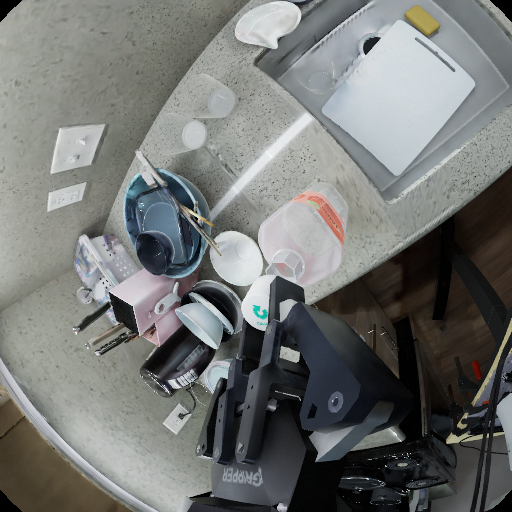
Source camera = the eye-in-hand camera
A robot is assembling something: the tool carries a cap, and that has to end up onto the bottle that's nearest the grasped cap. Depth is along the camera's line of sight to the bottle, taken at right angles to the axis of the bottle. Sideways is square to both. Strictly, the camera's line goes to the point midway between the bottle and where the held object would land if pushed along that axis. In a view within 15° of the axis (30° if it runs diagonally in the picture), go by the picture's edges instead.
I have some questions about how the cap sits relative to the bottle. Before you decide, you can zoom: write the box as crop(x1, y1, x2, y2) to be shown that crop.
crop(250, 230, 350, 330)
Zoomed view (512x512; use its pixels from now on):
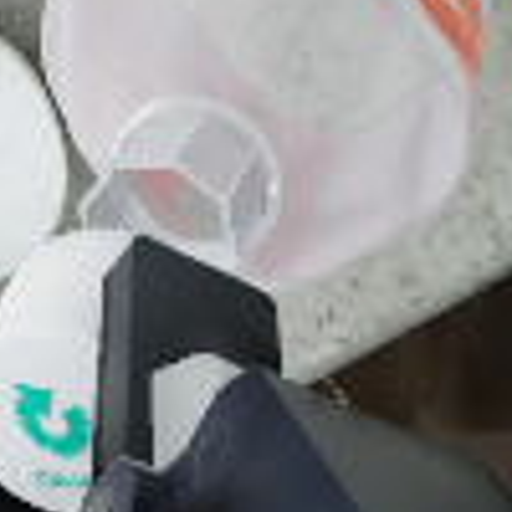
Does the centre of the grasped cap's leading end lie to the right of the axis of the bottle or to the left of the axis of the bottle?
Right
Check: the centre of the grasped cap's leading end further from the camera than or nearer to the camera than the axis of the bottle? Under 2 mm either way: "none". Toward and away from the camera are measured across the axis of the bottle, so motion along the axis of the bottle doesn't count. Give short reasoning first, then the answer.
Leading end at (120, 332), bottle at (156, 233)
Gap along the axis ≈ 31.9 mm
Pushed straight on, it lands at (185, 229)
Its miss has a component of 18.9 px nearer to the camera
Scale that way ≈ 5.21 px/mm
Offset = 18.9 / 5.21 = 3.6 mm
So: Nearer
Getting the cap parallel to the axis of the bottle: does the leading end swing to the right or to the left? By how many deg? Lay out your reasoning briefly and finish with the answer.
Leading end at (120, 332)
20 mm back along its center line: (73, 414)
If it were straight, that would be at (68, 413)
The difference has a component of 4.8 px to the right
At about 7.88 px/mm, that's 4.8 / 7.88 = 0.6 mm
Its back end leans asin(0.6 / 20) = 2° that way, so its leading end points to the left
So: 2° right
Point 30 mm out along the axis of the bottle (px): (92, 328)
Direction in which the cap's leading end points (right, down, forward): [0.36, -0.39, 0.85]
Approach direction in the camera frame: [0.39, -0.38, 0.84]
